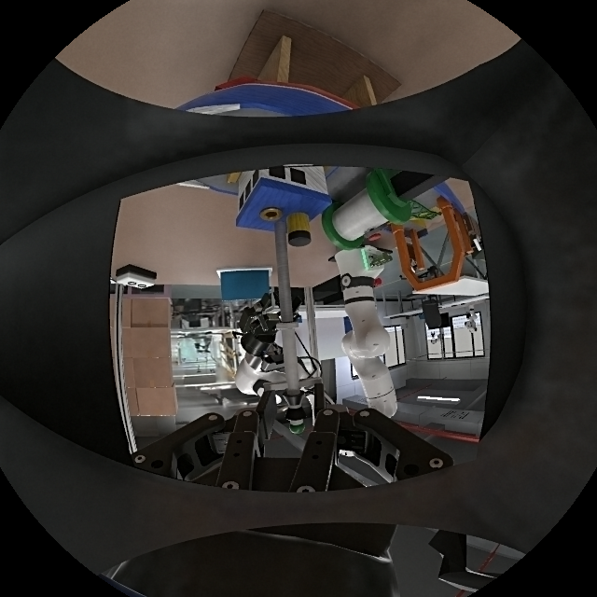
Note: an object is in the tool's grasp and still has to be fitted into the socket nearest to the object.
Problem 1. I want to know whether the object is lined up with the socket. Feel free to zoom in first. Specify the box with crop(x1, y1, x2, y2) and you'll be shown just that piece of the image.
crop(220, 180, 320, 280)
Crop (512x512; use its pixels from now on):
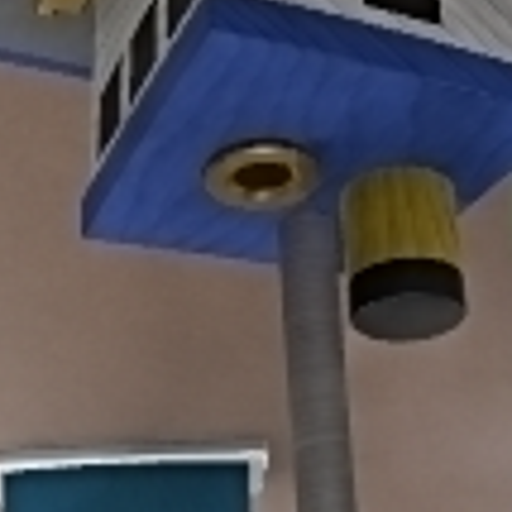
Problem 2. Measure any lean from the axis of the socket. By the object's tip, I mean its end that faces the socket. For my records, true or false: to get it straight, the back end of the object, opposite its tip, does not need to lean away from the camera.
True
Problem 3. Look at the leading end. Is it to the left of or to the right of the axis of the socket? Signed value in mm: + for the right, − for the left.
+5.7
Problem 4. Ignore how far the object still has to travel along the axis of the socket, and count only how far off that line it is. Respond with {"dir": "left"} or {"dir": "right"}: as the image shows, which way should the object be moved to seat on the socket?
{"dir": "left"}
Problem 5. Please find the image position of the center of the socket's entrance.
[262, 181]
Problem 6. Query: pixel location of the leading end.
[304, 211]
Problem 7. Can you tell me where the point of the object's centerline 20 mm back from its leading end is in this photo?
[314, 346]
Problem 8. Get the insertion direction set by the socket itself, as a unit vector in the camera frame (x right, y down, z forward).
[-0.08, -0.98, 0.18]
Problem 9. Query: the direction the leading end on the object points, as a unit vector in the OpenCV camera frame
[-0.09, -0.99, 0.08]
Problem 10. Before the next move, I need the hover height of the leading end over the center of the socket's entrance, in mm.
5.4
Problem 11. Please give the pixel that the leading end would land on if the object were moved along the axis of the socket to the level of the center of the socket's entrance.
[302, 179]
